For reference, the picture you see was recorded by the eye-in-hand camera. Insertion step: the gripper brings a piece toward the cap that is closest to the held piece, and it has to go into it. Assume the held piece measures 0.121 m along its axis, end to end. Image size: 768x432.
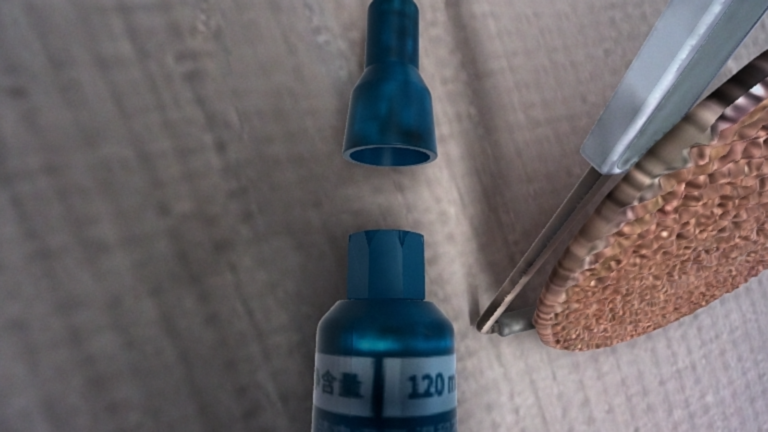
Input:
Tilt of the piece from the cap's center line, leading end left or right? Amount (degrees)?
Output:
left, 1°

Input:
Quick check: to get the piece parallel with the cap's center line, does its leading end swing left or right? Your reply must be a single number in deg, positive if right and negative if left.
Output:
1

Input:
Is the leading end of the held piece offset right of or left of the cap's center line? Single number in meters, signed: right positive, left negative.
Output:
0.000

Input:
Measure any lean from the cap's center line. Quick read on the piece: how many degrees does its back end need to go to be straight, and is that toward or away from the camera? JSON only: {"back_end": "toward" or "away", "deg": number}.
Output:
{"back_end": "away", "deg": 10}

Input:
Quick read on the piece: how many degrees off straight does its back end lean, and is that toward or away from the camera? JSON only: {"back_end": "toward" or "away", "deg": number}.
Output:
{"back_end": "toward", "deg": 10}
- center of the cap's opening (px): (389, 157)
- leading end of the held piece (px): (386, 237)
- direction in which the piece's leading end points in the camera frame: [0.01, -0.97, 0.25]
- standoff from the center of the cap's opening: 0.026 m
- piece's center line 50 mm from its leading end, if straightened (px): (382, 401)
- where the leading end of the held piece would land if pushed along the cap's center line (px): (388, 157)
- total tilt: 10°
